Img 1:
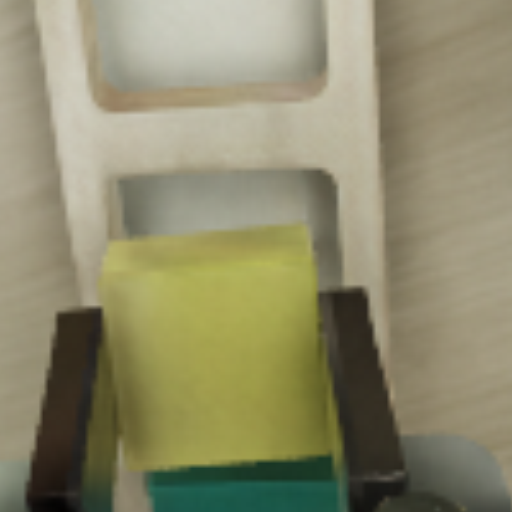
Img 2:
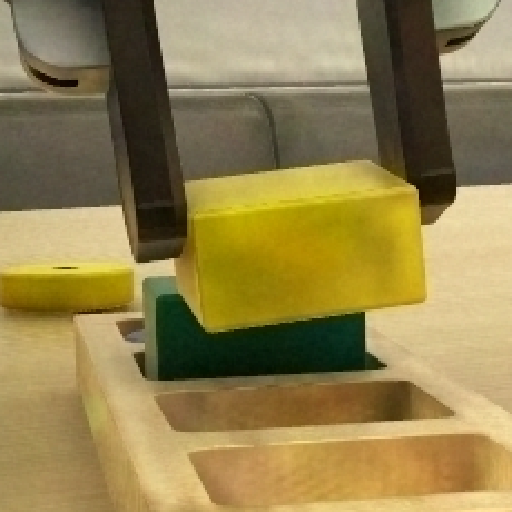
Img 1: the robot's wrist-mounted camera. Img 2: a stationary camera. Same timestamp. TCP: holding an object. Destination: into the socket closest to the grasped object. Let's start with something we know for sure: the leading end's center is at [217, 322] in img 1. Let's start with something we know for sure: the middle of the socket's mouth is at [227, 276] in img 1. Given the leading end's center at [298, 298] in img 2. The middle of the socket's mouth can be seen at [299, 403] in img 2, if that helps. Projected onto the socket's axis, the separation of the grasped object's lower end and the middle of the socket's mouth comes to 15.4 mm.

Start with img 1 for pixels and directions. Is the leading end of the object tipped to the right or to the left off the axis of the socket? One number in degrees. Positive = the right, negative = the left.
-4
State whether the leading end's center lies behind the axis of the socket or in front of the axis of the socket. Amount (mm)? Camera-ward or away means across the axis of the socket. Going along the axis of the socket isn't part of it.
0.5 mm behind
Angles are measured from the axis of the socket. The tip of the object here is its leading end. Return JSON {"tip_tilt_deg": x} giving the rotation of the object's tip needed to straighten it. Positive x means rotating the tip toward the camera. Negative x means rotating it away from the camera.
{"tip_tilt_deg": 6}
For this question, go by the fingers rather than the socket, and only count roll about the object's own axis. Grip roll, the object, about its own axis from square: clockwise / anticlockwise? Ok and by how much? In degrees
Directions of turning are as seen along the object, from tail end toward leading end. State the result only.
1° anticlockwise
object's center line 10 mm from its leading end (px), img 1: [217, 349]
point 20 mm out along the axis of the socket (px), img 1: [217, 334]
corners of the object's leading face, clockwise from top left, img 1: [107, 239], [307, 219], [325, 403], [133, 419]
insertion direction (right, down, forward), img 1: [0.14, -0.36, 0.92]
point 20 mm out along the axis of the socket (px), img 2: [295, 267]
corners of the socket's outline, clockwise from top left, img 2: [151, 392], [407, 378], [462, 416], [173, 433]
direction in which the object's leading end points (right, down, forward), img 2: [0.09, 0.98, 0.18]
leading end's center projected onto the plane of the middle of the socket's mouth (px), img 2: [301, 403]
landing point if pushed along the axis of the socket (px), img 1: [225, 278]
